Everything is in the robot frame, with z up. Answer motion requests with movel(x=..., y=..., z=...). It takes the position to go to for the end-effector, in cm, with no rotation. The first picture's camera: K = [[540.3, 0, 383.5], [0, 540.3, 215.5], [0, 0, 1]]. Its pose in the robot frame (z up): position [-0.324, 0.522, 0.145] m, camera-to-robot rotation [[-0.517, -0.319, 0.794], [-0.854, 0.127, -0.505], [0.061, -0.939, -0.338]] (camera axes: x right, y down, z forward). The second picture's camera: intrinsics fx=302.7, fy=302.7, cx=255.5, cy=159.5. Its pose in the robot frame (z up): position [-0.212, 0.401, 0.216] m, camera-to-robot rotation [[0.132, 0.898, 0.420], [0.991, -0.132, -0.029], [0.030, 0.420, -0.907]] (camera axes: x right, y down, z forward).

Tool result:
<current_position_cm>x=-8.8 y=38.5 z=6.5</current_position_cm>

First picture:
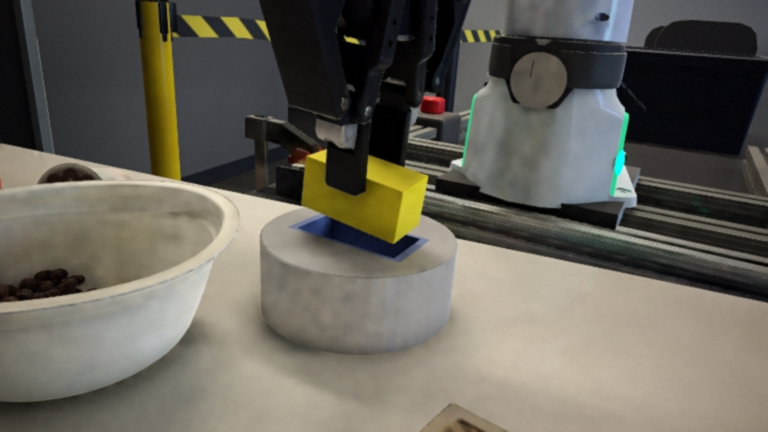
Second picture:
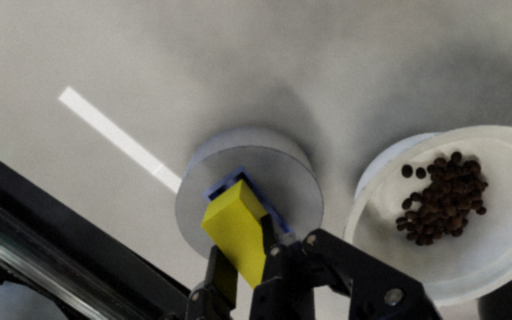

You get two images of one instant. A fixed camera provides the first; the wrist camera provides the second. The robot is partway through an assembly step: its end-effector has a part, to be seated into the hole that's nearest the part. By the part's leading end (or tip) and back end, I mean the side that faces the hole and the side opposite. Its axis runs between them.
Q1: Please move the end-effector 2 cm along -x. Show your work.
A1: Now at x=-8.8 y=38.5 z=6.5
Move by x=-2.0 y=0.0 z=0.0
x: -8.8 - 2.0 = -10.8
y: 38.5 + 0.0 = 38.5
z: 6.5 + 0.0 = 6.5
Answer: movel(x=-10.8, y=38.5, z=6.5)
